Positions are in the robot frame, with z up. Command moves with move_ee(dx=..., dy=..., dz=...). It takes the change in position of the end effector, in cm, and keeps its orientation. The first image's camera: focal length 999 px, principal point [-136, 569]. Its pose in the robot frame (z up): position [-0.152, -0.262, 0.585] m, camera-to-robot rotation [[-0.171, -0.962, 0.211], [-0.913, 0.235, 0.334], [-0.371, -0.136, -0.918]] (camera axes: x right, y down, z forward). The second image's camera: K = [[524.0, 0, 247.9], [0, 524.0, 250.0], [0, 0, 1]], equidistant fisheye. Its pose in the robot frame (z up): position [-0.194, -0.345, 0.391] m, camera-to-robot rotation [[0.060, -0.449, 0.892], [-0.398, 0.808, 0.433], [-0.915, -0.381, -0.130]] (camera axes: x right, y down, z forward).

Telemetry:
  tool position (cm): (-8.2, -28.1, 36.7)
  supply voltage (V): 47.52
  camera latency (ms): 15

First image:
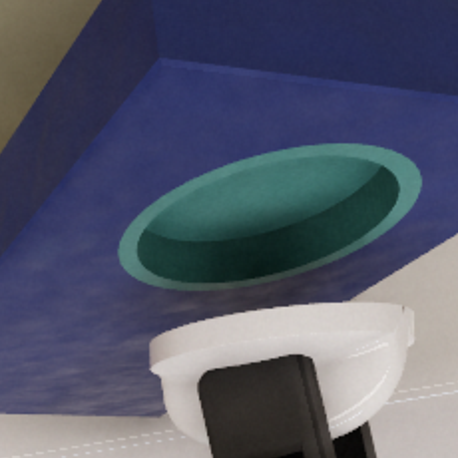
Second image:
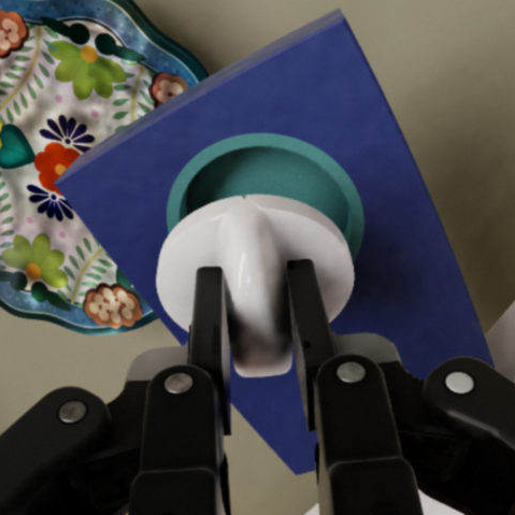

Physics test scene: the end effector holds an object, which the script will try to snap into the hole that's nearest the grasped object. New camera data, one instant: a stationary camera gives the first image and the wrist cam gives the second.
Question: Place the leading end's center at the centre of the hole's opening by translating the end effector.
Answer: move_ee(dx=2.3, dy=-0.3, dz=0.0)

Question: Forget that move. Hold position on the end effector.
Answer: move_ee(dx=0.0, dy=0.0, dz=0.0)
